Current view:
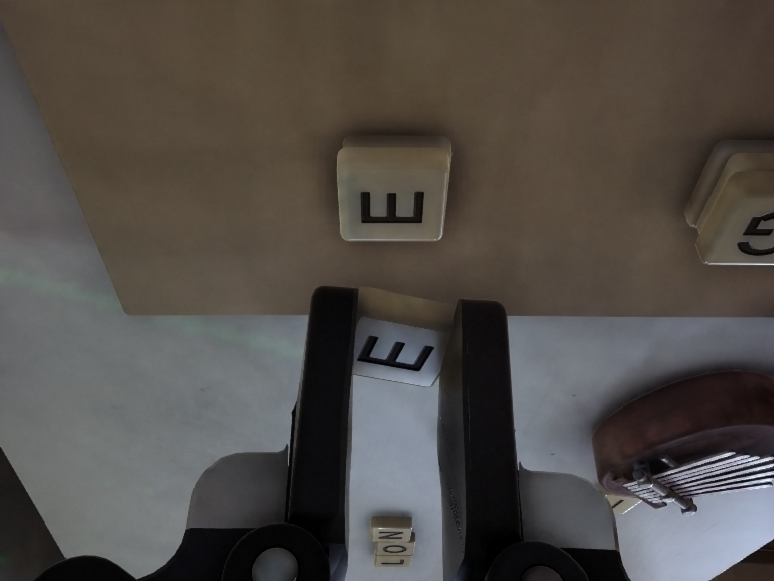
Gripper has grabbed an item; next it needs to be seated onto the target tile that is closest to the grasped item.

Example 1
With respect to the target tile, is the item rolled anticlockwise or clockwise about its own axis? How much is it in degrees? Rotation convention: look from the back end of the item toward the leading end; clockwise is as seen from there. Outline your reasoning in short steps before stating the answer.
Across its leading end, its midline runs from [342, 318] to [451, 338]
Matched to the target tile, that would run from [340, 327] to [455, 330]
So it's rolled about 16° clockwise
Answer: Clockwise, 16°

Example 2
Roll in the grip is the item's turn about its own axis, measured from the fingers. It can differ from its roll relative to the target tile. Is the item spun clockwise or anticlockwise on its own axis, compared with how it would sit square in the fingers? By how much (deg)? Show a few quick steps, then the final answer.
Across its leading end, its midline runs from [342, 318] to [451, 338]
Square in the fingers, that would run from [340, 324] to [454, 332]
So it's rolled about 12° clockwise
Answer: Clockwise, 12°

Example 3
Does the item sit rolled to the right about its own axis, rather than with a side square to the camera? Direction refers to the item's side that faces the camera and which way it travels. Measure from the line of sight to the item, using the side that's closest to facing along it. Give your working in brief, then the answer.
Across its leading end, its midline runs from [342, 318] to [451, 338]
Square to the camera, that would run from [340, 327] to [455, 329]
So it's rolled about 16° to the right
Answer: Yes

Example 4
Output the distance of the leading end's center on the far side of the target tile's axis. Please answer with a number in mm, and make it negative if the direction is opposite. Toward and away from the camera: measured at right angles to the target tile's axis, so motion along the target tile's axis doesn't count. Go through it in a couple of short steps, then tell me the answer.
Leading end at [397, 328], target tile at [392, 207]
Gap along the axis ≈ 20.7 mm
Pushed straight on, it lands at [396, 237]
Its miss has a component of 29.6 px further from the camera
Scale that way ≈ 3.79 px/mm
Offset = 29.6 / 3.79 = 7.8 mm
Answer: 7.8
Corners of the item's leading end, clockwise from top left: [356, 284], [472, 307], [433, 367], [329, 348]
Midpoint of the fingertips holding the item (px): [405, 328]
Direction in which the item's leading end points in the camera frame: [0.03, -0.79, 0.61]
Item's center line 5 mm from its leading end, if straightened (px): [398, 353]
